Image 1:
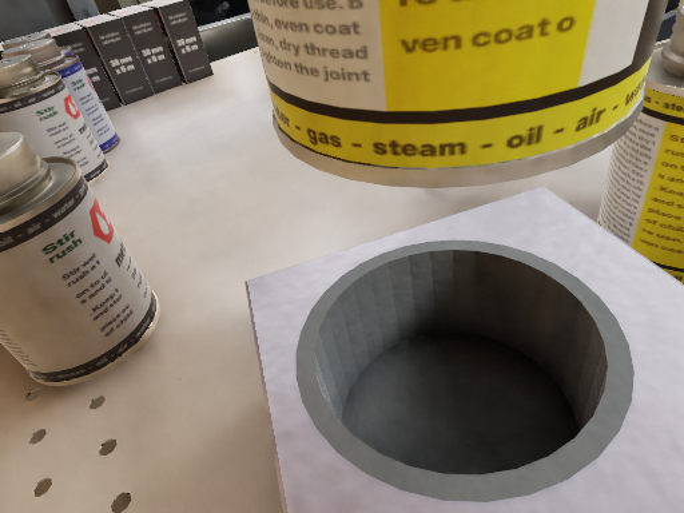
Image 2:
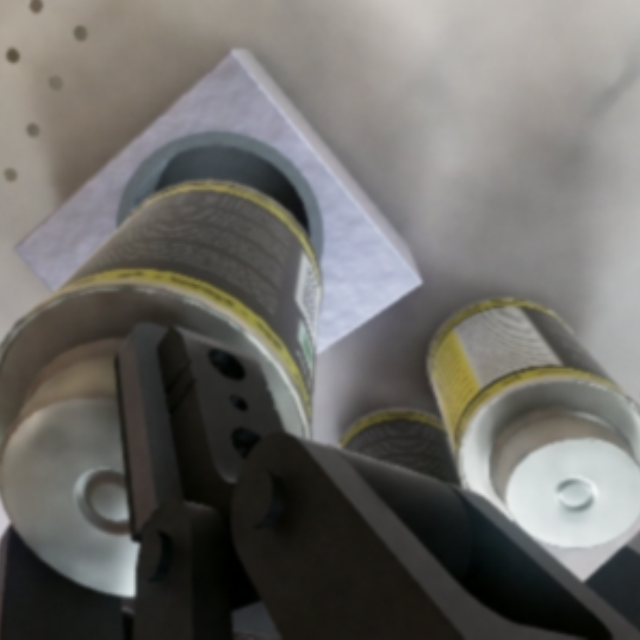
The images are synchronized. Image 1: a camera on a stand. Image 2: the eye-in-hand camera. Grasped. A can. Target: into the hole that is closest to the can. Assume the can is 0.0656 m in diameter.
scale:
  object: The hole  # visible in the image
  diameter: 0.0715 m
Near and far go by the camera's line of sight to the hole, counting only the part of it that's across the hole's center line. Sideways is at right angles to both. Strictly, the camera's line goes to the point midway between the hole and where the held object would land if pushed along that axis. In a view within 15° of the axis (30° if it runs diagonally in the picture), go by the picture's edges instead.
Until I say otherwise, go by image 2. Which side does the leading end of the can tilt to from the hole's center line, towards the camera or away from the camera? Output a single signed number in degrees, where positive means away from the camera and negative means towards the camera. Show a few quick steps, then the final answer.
If it were straight, the can would be seen about 21° from end-on
It's seen about 25° from end-on
Its tail end leans 25 - 21 = 4° away from the camera, so its leading end points towards the camera
So: -4
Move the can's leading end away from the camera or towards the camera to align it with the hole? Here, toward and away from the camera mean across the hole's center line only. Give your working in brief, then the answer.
Image 2: leading end at [213, 285], hole at [216, 237]
Image 1: leading end at [442, 95], hole at [449, 336]
Let g be the gap along the axis, d the offset away from image 2's camera, and s the offset to the right in image 2
s ≈ 6.6 mm
In image 2 it looks 13.1 mm out along the axis: 0.3 g + 0.95 d - 0.04 s = 13.1
In image 1 it looks 45.5 mm out along the axis: 0.65 g - 0.52 d + 0.55 s = 45.5
Solving: g = 60.4 mm, d = -5.0 mm
So: Away
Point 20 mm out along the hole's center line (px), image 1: [446, 279]
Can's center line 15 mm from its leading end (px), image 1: [443, 8]
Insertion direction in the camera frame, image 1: [0.18, 0.77, 0.61]
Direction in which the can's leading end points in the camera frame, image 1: [0.13, 0.75, 0.64]
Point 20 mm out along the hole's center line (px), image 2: [208, 251]
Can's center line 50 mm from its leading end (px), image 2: [175, 365]
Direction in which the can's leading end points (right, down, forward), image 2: [0.21, -0.33, 0.92]
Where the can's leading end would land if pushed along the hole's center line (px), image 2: [237, 234]
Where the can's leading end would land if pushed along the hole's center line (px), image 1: [451, 312]
